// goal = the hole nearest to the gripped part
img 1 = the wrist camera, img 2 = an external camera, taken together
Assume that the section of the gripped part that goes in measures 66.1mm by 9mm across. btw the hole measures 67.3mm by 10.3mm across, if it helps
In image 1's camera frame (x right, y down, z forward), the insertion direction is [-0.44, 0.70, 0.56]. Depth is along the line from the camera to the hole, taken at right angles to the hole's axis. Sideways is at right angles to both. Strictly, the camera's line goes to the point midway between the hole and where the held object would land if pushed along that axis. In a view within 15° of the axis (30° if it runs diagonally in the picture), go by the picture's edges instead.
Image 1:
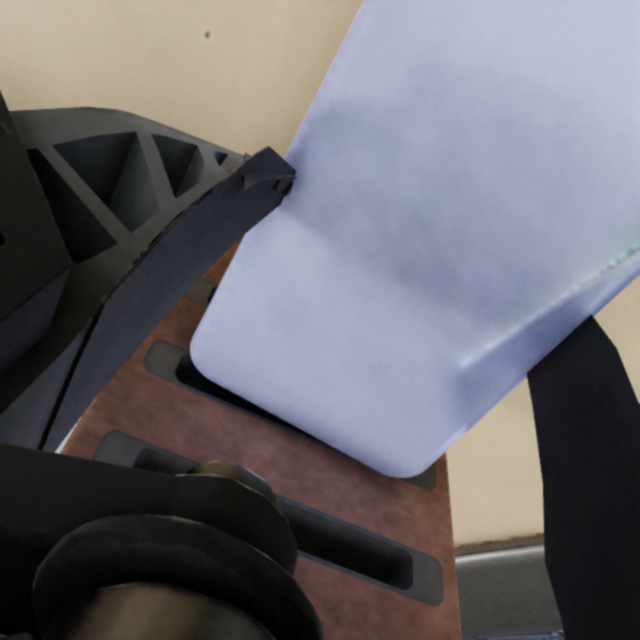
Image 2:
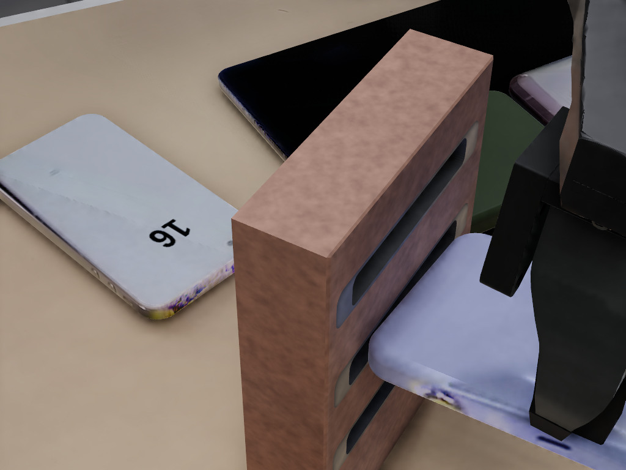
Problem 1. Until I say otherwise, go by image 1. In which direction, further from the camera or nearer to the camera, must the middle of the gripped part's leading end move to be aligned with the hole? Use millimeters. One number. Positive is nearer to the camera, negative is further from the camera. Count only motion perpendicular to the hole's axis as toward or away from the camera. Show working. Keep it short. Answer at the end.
Image 1: leading end at (298, 418), hole at (298, 416)
Image 2: leading end at (413, 292), hole at (406, 297)
Let g be the gap along the axis, d the offset away from image 1's camera, and s the offset to the right in image 1
s ≈ 0.2 mm
In image 1 it looks -0.4 mm out along the axis: 0.73 g + 0.68 d = -0.4
In image 2 it looks -2.1 mm across the axis (down is positive): 0.86 d + 0.52 s = -2.1
Solving: g = 1.8 mm, d = -2.6 mm
Answer: -2.6
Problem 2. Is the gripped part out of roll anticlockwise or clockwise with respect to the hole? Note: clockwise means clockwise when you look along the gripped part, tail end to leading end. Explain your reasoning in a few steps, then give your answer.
Across its leading end, its midline runs from (198, 363) to (395, 471)
Matched to the hole, that would run from (193, 372) to (396, 461)
So it's rolled about 6° clockwise
Answer: clockwise
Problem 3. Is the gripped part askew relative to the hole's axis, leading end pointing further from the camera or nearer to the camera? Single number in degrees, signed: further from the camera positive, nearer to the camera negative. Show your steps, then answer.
If it were straight, the gripped part would be seen about 47° from end-on
It's seen about 44° from end-on
Its tail end leans 47 - 44 = 3° nearer to the camera, so its leading end points further from the camera
Answer: +3
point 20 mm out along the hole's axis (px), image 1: (334, 366)
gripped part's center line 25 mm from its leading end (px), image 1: (345, 357)
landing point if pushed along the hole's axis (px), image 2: (407, 290)
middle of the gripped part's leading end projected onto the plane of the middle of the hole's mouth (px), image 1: (295, 423)
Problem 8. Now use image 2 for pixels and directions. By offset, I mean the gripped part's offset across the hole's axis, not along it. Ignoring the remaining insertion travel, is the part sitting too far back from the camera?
No.
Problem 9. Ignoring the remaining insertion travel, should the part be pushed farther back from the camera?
Yes.
